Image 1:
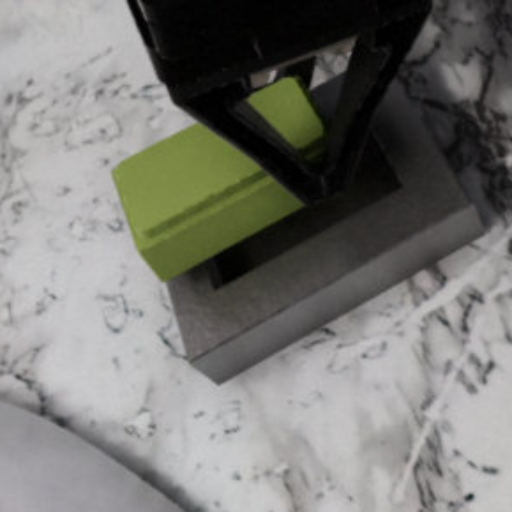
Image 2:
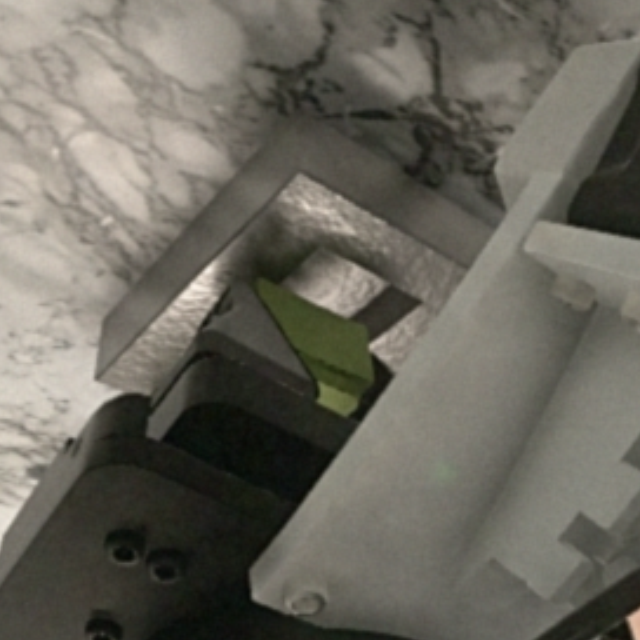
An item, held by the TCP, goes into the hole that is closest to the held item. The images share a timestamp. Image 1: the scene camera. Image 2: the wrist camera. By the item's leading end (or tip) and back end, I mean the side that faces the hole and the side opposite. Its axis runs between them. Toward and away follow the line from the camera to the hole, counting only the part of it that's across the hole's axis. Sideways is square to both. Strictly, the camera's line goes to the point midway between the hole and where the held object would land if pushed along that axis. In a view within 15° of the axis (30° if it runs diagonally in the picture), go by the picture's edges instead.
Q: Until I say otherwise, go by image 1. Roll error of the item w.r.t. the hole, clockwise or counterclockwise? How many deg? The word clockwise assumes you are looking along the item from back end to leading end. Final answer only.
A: 3 degrees counterclockwise

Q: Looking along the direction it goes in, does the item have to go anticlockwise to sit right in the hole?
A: No

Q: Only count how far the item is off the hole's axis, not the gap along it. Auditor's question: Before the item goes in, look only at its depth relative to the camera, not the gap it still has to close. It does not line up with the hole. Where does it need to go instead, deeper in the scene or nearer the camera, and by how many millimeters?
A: Nearer the camera, 8.6 mm

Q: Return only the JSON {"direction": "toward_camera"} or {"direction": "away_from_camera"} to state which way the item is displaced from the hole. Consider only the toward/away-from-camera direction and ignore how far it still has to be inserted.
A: {"direction": "away_from_camera"}

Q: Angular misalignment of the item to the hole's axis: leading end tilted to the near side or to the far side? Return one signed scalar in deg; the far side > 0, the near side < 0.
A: -1

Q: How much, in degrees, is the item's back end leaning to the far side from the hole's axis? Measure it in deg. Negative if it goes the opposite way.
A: +1
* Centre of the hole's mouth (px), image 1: (291, 195)
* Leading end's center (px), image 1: (242, 191)
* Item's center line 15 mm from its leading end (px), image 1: (227, 164)
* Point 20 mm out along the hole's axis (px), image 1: (269, 164)
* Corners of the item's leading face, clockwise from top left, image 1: (134, 203), (313, 109), (354, 179), (162, 284)
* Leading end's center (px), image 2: (244, 378)
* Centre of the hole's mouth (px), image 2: (292, 344)
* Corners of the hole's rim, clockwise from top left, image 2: (172, 382), (320, 246), (424, 302), (269, 421)
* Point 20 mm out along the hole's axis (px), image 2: (294, 408)
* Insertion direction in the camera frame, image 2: [0.00, -0.74, 0.67]
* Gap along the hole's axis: 5.9 mm
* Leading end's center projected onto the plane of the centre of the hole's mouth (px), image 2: (244, 360)
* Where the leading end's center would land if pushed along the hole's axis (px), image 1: (249, 199)

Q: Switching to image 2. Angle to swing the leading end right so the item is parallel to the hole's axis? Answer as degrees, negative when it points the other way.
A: +1

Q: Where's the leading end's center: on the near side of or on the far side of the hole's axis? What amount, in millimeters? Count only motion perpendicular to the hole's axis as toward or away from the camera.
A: 6.5 mm to the far side

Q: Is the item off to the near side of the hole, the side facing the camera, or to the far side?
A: far
